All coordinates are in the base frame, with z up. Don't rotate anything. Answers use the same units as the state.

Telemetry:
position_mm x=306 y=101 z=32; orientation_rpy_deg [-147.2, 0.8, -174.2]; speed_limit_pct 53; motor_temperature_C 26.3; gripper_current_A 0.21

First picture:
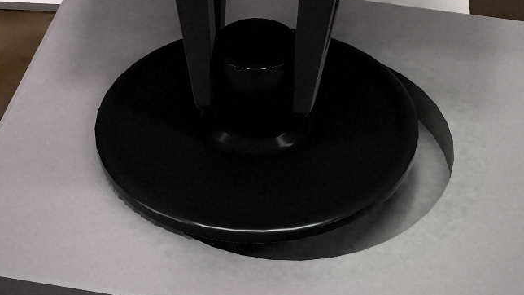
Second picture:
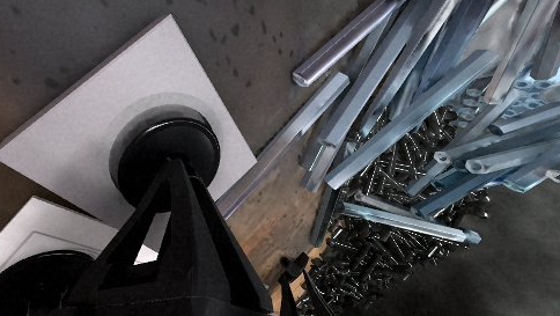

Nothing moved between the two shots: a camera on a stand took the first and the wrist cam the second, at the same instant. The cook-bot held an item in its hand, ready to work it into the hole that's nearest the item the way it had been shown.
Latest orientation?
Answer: [-147.2, 0.8, -174.2]

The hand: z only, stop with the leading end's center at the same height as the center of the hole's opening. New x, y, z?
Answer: x=306 y=101 z=31

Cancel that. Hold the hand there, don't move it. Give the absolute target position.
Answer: x=306 y=101 z=32
